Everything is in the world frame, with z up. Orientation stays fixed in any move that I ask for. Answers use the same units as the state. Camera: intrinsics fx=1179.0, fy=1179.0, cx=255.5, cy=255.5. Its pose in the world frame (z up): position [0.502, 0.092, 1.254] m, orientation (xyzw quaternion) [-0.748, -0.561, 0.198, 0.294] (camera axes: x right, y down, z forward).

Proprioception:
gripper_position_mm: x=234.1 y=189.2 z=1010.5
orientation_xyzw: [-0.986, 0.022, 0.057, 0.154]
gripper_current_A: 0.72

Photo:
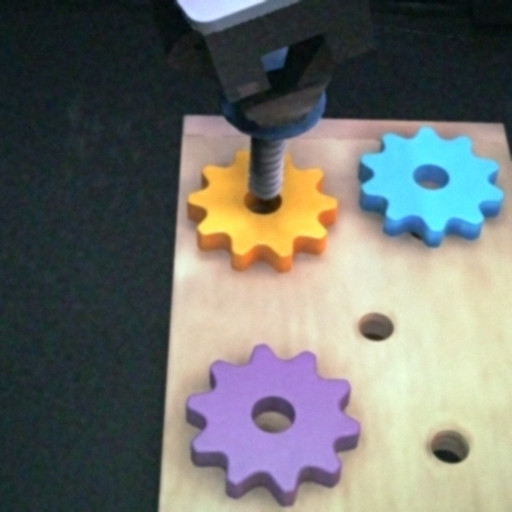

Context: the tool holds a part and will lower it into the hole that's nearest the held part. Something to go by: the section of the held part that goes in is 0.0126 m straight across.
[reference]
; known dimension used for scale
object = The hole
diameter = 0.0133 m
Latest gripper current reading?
0.72 A
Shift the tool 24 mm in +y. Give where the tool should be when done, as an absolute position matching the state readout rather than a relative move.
x=234.1 y=213.2 z=1010.5
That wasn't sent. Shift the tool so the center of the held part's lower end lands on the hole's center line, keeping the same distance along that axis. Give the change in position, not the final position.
x=-0.3 y=0.0 z=0.0
